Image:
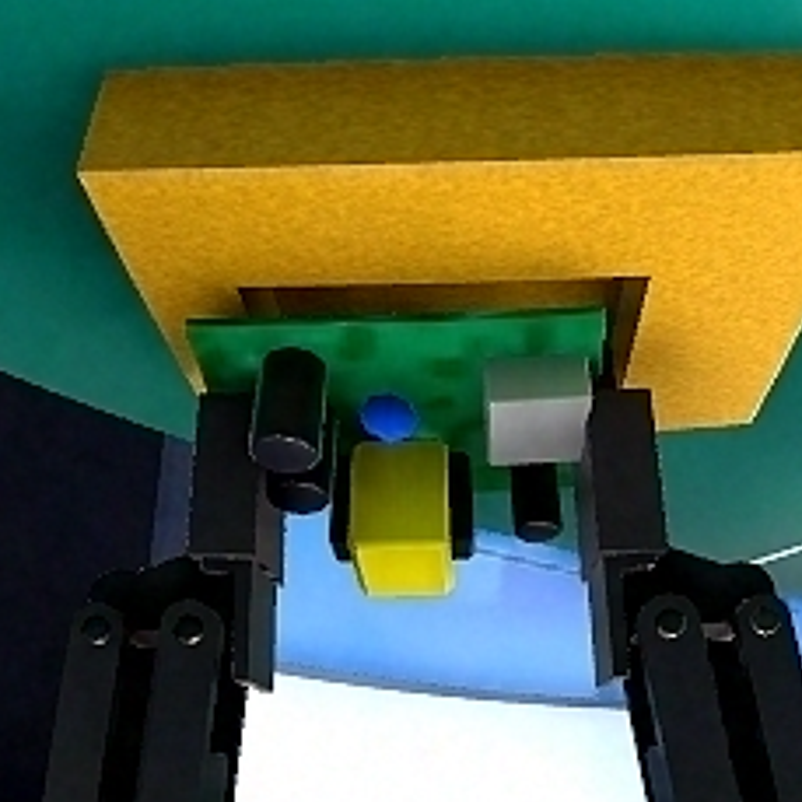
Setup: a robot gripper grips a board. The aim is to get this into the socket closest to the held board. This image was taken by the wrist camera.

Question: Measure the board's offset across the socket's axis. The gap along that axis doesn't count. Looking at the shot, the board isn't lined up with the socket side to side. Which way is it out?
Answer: Left

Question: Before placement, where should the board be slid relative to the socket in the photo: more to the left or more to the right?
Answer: It should be slid more to the right.

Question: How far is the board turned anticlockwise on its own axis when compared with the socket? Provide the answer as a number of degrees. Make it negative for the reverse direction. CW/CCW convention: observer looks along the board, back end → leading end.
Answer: 0.3

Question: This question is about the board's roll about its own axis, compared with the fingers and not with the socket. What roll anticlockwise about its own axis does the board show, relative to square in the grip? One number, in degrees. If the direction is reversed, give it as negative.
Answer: 1.5

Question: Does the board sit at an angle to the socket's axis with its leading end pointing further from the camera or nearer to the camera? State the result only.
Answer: further

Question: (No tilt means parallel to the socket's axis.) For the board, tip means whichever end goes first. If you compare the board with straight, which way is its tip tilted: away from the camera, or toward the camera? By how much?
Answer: Away from the camera, 12.7 degrees
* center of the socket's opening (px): (448, 356)
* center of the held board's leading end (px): (404, 410)
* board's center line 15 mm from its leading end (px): (403, 511)
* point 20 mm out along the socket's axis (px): (450, 499)
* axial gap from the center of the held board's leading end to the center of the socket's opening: 8.7 mm
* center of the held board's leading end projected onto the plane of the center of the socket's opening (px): (405, 349)
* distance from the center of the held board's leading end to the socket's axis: 5.9 mm
